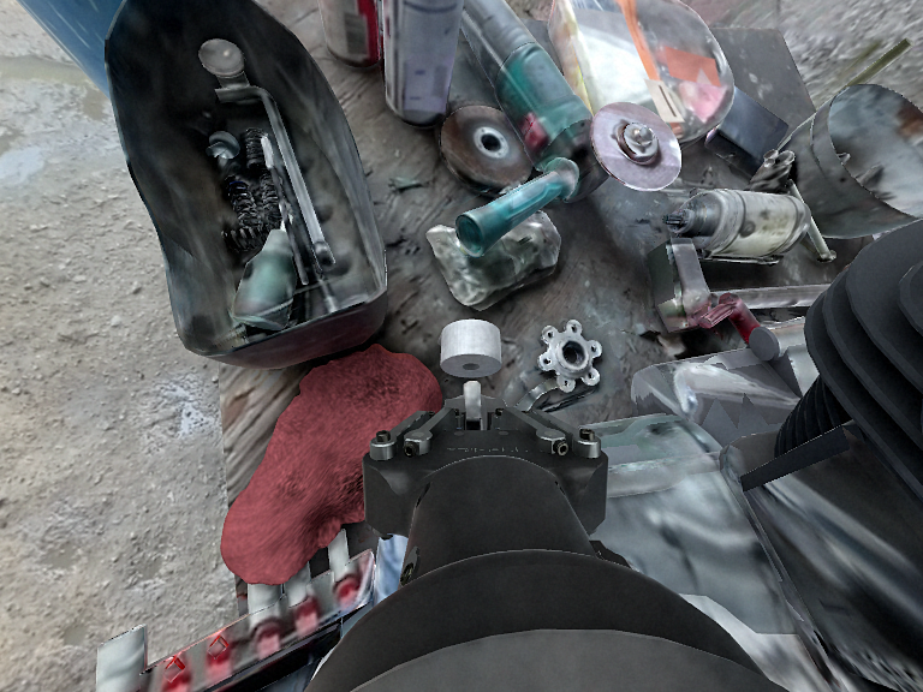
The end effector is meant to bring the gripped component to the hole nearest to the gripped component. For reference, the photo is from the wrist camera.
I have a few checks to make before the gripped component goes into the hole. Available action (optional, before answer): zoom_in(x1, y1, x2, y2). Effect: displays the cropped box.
zoom_in(400, 320, 530, 450)
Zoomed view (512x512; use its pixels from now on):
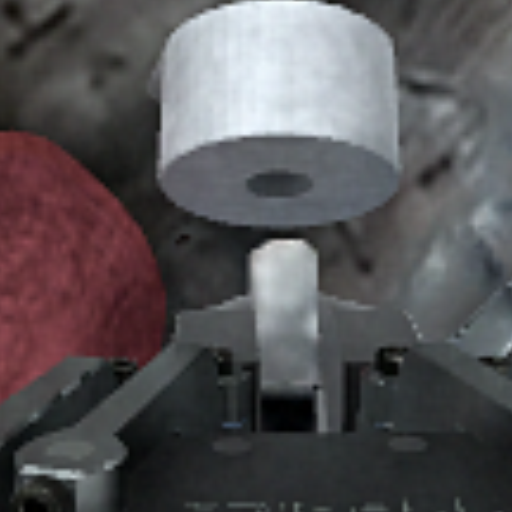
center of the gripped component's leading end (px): [283, 247]
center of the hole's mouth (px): [279, 184]
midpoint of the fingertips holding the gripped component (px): [282, 309]
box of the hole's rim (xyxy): [245, 171, 313, 197]
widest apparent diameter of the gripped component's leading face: 66 px
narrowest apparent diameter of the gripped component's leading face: 21 px
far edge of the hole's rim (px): [279, 198]
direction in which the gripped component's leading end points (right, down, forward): [-0.01, -0.91, 0.42]
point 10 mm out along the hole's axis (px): [279, 231]
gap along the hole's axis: 14 mm
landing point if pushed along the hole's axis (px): [282, 178]
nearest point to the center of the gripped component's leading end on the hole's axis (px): [279, 253]
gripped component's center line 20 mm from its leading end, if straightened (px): [283, 349]
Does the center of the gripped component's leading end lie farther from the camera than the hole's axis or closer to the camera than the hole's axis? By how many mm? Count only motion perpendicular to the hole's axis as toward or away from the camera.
Can't tell exactly from this view: somewhere between 5 mm closer and 6 mm farther. I'd look again from closer, or from another side.
